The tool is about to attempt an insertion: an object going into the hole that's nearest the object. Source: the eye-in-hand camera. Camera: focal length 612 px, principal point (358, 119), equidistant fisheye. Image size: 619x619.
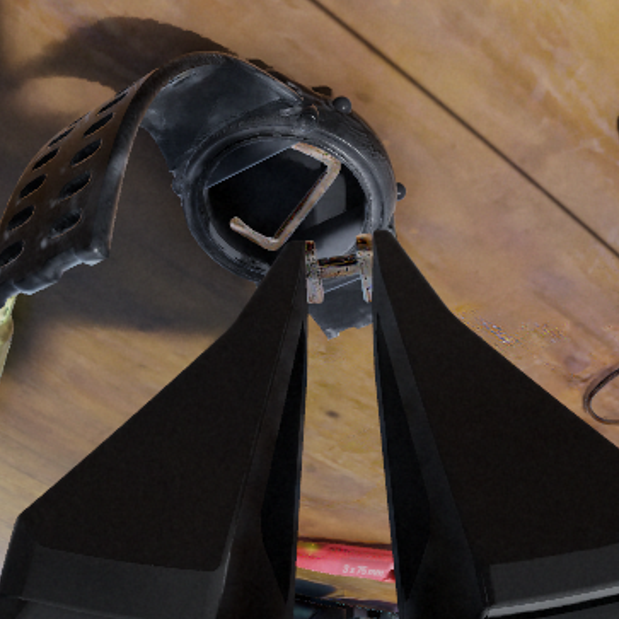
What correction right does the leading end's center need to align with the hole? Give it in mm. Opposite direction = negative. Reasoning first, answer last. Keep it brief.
Leading end at (339, 266), hole at (283, 212)
Gap along the axis ≈ 17.1 mm
Pushed straight in, it lands at (341, 213)
Its miss has a component of 58.3 px right
Scale that way ≈ 4.7 px/mm
Offset = 58.3 / 4.7 = 12.4 mm
Final answer: -12.4
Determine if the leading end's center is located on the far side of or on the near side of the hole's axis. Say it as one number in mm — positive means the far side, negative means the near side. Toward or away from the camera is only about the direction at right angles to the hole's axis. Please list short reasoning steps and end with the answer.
Leading end at (339, 266), hole at (283, 212)
Gap along the axis ≈ 17.1 mm
Pushed straight in, it lands at (341, 213)
Its miss has a component of 6.4 px to the near side
Scale that way ≈ 3.74 px/mm
Offset = 6.4 / 3.74 = 1.7 mm
Final answer: -1.7
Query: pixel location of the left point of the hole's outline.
(200, 202)
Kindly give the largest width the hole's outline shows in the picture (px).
167
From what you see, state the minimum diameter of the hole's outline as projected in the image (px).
133
